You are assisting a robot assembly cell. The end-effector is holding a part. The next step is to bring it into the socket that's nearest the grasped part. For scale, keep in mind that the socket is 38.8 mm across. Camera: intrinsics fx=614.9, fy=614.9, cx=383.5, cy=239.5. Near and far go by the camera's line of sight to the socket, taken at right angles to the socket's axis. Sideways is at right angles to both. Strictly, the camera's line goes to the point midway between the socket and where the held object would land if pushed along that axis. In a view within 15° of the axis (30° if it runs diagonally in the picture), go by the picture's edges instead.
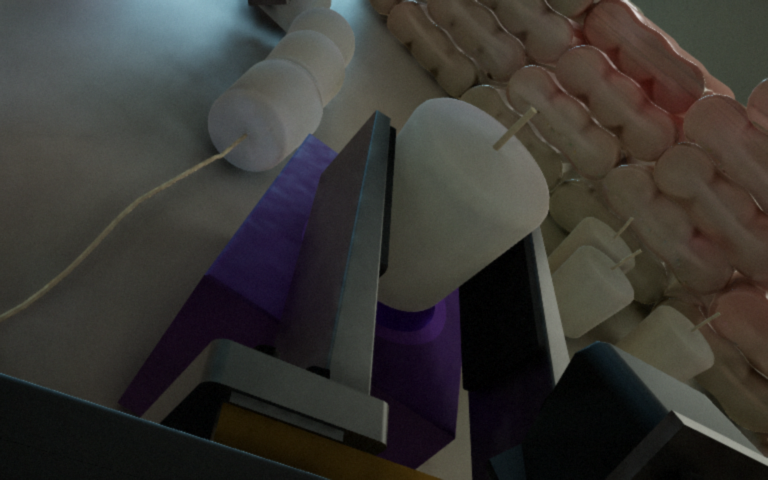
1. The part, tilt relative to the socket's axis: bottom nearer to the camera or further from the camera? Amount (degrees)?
7.9° further
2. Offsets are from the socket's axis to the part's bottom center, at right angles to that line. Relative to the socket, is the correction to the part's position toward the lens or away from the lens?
Toward the lens
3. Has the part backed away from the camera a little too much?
Yes
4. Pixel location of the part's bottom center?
(389, 259)
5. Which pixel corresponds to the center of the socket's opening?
(377, 271)
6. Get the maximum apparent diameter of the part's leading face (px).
126
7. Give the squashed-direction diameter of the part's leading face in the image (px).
80
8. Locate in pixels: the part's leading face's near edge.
(360, 291)
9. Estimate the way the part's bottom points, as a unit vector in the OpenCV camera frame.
[-0.53, 0.58, 0.62]
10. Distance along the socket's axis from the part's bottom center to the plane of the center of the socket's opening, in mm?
4.1 mm
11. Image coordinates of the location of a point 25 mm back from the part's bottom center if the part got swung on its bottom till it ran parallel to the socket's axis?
(447, 196)
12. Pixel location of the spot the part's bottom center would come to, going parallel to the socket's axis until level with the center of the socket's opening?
(380, 269)
